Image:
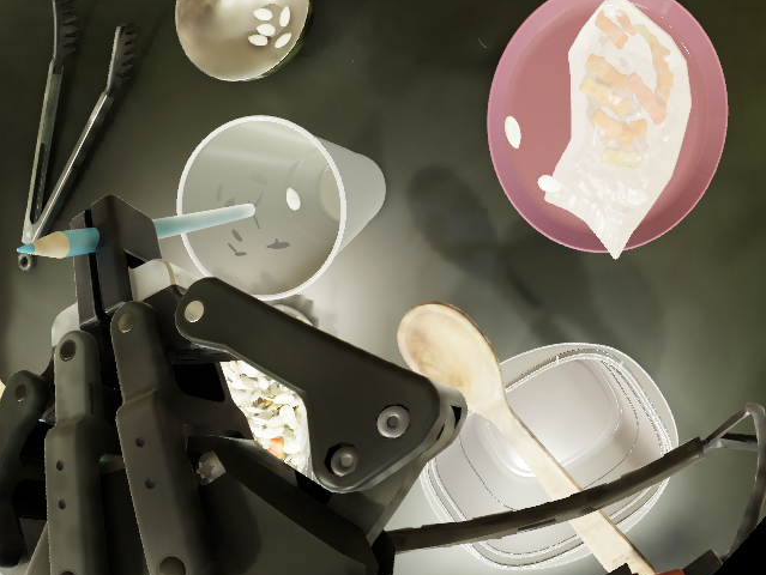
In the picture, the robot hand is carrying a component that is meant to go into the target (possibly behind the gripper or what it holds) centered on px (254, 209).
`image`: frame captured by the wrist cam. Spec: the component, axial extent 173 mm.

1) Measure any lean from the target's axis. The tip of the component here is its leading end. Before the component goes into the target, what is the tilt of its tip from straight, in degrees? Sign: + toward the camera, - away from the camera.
-11°
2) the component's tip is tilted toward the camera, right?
no
